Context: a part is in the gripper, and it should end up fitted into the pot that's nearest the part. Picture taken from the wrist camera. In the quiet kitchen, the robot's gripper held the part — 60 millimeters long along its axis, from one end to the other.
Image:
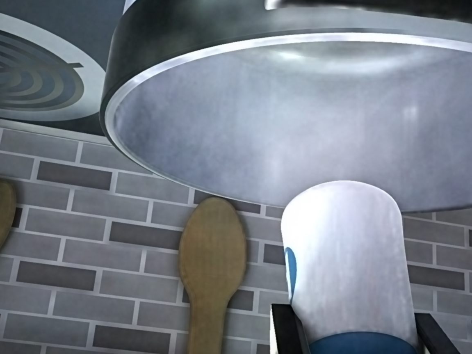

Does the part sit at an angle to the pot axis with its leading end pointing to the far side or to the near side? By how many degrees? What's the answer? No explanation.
26 degrees to the far side

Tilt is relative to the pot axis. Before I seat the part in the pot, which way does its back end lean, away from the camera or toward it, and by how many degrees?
Toward the camera, by 26 degrees.

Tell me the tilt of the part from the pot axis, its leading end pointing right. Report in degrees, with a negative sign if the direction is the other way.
-7

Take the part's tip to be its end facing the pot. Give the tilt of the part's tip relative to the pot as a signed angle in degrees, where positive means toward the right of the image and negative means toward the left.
-7°

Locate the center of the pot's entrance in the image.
(339, 156)

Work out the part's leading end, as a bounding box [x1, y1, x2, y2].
[283, 177, 396, 248]

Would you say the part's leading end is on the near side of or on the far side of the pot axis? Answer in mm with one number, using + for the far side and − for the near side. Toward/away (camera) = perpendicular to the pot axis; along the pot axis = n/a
28.5

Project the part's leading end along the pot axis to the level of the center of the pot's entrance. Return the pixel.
(340, 187)

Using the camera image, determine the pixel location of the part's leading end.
(339, 215)

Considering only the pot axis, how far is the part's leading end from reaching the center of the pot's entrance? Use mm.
8.4 mm

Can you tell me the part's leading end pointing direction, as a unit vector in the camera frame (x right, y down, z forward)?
[0.05, -0.71, 0.71]

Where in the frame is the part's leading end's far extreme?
(341, 248)
